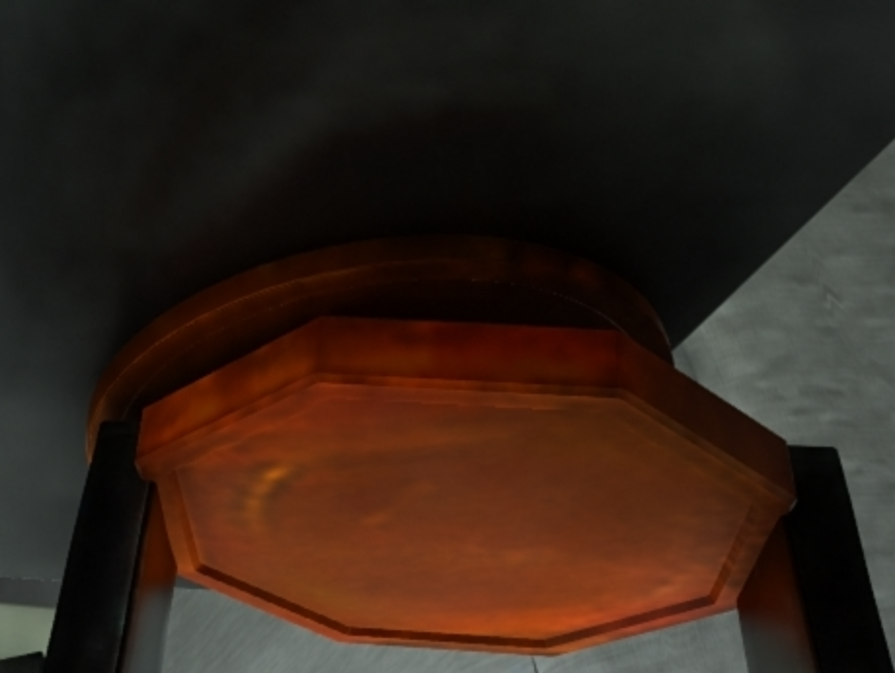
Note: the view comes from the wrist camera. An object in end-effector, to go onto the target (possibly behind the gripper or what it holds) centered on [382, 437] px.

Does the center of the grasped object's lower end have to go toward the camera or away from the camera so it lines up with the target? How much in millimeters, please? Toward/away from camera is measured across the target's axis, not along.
Away, 4 mm

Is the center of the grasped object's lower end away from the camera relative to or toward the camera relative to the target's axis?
Toward

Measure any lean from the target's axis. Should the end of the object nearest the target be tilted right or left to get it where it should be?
left

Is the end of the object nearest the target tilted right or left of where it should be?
right
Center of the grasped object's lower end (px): (454, 479)
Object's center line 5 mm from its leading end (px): (454, 522)
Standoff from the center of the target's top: 9 mm
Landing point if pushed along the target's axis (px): (439, 407)
